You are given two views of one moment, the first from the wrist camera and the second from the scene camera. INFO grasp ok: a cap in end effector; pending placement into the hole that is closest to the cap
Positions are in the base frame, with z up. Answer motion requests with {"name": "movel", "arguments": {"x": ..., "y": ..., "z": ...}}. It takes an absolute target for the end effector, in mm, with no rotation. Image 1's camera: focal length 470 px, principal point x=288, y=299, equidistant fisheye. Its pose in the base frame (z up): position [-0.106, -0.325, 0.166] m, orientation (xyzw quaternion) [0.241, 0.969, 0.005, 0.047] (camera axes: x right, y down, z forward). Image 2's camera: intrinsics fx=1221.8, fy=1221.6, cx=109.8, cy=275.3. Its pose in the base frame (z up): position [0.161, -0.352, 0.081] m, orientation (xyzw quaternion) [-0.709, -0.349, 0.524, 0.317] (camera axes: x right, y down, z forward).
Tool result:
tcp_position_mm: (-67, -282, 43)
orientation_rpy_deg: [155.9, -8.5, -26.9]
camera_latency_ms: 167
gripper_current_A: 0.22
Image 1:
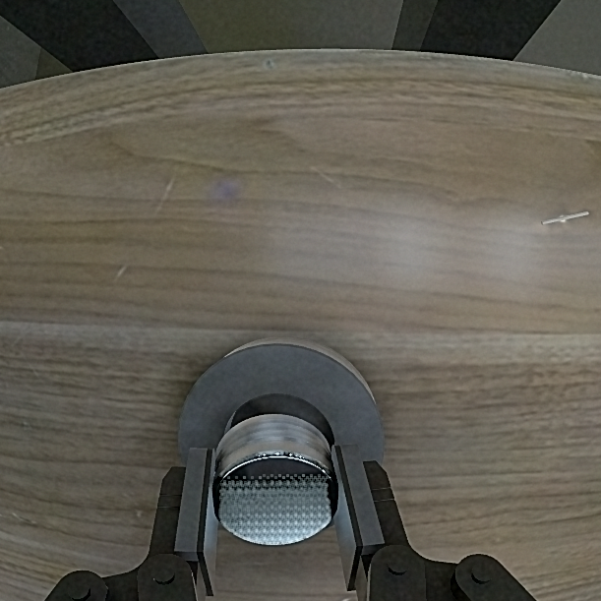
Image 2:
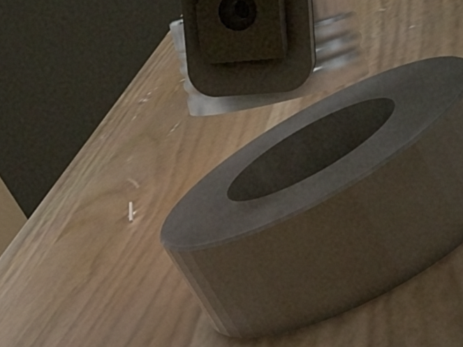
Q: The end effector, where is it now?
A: (-67, -282, 43)

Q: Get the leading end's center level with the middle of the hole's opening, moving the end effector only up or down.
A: {"name": "movel", "arguments": {"x": -67, "y": -282, "z": 30}}
